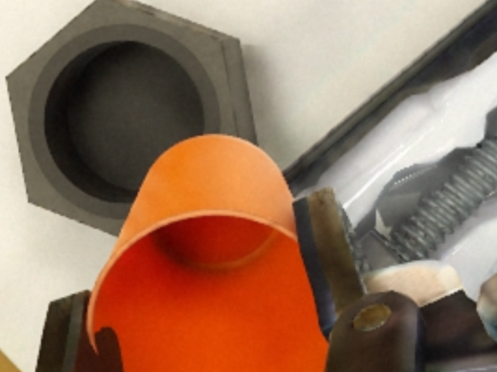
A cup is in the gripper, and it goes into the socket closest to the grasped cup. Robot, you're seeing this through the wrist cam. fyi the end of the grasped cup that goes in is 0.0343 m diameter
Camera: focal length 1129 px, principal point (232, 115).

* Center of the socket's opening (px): (123, 122)
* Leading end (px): (214, 202)
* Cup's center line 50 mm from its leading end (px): (213, 325)
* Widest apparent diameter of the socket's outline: 163 px
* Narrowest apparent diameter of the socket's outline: 159 px
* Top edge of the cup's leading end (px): (214, 132)
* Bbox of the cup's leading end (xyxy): [140, 132, 287, 269]
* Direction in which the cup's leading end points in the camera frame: [-0.01, -0.32, 0.95]

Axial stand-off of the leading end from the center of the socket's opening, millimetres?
Unclear when looking along the axis: roughly 15 to 42 mm. A side view would help.
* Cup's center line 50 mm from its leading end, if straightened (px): (177, 249)
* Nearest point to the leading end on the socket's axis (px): (100, 131)
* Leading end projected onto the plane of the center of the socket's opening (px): (226, 187)

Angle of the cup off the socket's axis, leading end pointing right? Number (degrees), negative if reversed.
-6

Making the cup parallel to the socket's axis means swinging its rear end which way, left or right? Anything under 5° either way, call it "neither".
Left

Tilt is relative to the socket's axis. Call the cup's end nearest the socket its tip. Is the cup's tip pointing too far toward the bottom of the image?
No

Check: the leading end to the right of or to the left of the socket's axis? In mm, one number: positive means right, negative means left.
+23

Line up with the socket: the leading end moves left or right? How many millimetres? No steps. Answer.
Left, 23 mm

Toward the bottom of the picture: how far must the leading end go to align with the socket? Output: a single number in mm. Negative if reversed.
-14

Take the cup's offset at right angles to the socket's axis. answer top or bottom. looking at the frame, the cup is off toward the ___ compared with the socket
bottom
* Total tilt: 16°
